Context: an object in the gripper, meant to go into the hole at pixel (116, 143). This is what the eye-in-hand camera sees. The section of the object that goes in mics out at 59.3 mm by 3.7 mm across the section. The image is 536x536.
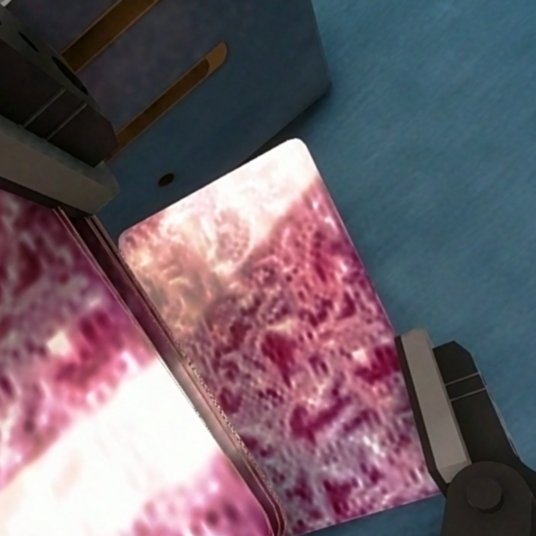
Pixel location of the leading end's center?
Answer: [200, 190]
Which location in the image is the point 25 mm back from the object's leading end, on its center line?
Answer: [239, 279]
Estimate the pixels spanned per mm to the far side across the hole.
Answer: 2.5
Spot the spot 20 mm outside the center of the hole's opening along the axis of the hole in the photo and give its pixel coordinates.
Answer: [157, 201]
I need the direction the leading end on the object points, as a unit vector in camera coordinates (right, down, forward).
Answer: [-0.40, -0.91, 0.13]
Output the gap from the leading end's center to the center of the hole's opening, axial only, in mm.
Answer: 19.7
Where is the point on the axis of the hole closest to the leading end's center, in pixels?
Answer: [157, 200]
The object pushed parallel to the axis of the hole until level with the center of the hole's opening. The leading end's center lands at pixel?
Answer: [161, 137]
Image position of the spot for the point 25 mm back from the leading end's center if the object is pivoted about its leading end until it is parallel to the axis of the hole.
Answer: [257, 264]
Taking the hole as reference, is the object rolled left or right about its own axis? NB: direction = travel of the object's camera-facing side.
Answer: left
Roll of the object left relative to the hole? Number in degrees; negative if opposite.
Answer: +9
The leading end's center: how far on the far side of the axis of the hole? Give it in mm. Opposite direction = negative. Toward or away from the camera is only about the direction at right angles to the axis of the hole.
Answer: +8.9
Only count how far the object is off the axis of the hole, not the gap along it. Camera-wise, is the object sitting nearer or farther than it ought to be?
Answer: farther
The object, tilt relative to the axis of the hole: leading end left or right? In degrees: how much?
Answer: 13° right
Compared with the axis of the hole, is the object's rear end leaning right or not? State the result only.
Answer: no
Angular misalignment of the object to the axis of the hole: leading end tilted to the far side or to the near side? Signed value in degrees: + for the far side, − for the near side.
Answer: -12
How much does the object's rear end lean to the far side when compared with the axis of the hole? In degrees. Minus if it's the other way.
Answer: +12
